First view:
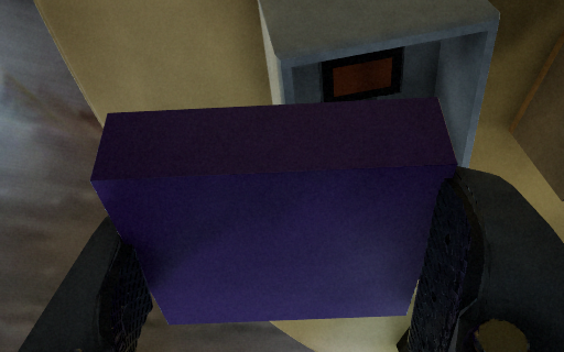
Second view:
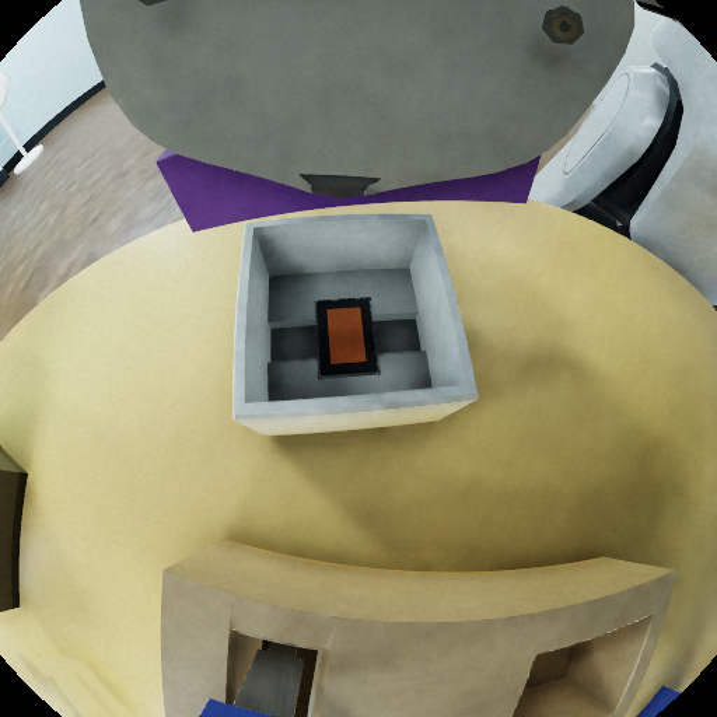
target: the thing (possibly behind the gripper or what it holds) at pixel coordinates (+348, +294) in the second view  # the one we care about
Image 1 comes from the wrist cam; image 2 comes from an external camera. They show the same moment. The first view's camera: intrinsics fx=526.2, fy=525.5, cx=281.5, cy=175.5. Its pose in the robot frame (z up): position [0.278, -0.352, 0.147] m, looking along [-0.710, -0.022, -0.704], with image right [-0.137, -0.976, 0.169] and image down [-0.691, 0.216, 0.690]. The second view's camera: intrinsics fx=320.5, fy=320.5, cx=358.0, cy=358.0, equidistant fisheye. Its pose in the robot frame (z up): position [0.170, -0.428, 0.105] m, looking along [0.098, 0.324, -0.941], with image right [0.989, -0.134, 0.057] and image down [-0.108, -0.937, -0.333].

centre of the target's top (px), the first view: [386, 126]
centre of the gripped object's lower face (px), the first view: [279, 200]
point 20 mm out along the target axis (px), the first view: [410, 174]
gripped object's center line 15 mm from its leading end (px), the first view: [280, 253]
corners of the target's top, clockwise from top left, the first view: [276, 58], [503, 16], [468, 177], [296, 211]
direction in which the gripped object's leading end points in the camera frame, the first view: [-0.02, -0.79, 0.62]
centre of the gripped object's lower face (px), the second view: [351, 137]
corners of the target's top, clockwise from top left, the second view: [244, 221], [433, 212], [481, 396], [230, 418]
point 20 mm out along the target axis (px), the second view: [351, 242]
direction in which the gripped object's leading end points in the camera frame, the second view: [0.07, 0.47, 0.88]
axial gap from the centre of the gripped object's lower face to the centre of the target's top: 22.7 mm
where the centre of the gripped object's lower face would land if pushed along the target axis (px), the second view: [348, 199]
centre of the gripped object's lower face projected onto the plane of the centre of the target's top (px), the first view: [266, 141]

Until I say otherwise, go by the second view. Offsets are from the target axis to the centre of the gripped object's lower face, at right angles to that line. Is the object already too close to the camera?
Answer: No

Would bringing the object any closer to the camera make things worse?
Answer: No

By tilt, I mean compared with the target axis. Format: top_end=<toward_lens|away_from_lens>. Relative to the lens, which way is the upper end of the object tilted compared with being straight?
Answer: top_end=away_from_lens

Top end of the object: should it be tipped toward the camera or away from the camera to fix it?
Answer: toward

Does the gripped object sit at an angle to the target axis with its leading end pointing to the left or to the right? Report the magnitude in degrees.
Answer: right, 7.5 degrees

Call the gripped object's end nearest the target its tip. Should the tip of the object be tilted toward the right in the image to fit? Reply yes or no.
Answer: no

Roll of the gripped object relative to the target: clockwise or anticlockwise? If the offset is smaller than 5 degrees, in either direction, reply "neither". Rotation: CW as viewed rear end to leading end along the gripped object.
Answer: neither
